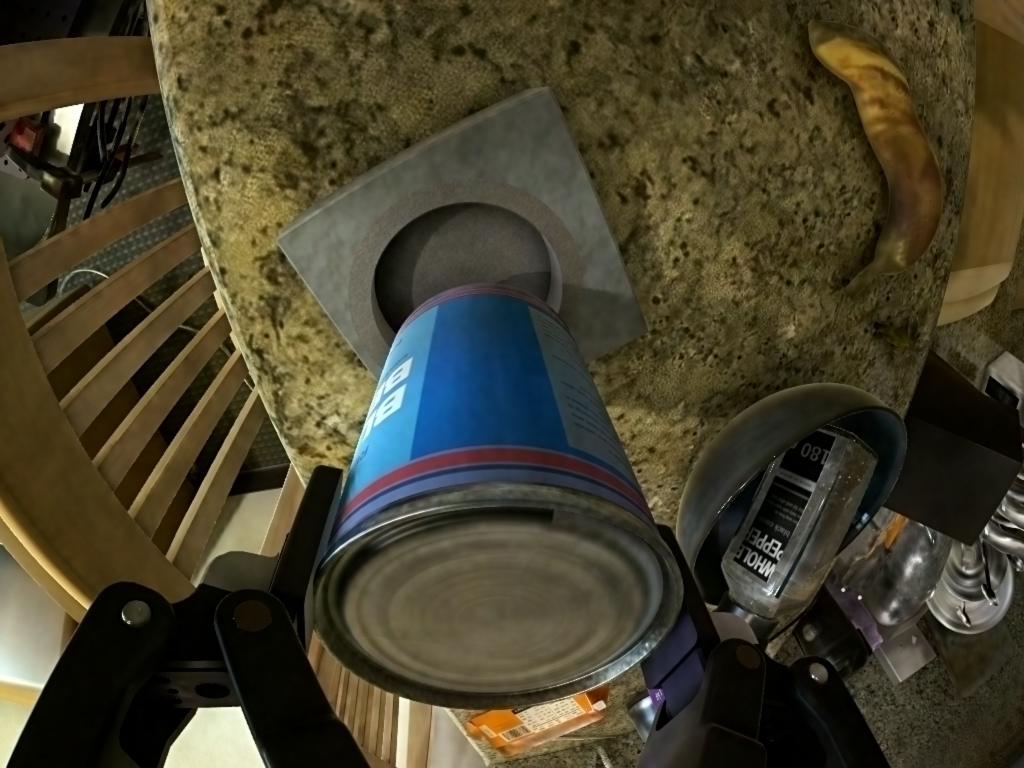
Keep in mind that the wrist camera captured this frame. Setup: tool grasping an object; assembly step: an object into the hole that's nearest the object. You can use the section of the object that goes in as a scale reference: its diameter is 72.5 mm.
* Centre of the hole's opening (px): (468, 297)
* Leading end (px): (484, 372)
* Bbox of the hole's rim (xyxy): [371, 202, 561, 380]
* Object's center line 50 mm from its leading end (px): (487, 450)
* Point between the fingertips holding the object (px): (492, 506)
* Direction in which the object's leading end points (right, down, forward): [-0.07, -0.47, 0.88]
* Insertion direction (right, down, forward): [-0.18, -0.53, 0.83]
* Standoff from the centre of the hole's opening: 15 mm
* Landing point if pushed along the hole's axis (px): (479, 353)
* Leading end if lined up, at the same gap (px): (472, 313)
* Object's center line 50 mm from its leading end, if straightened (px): (506, 458)
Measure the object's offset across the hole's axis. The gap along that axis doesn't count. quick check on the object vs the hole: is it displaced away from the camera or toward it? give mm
away from the camera, 25 mm
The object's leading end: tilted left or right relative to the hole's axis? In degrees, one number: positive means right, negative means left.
5
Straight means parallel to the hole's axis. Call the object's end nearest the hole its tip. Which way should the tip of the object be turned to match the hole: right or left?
Left
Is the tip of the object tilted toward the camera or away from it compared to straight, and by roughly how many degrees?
Away from the camera, 5°
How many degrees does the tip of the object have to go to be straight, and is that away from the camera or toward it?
5°, toward the camera
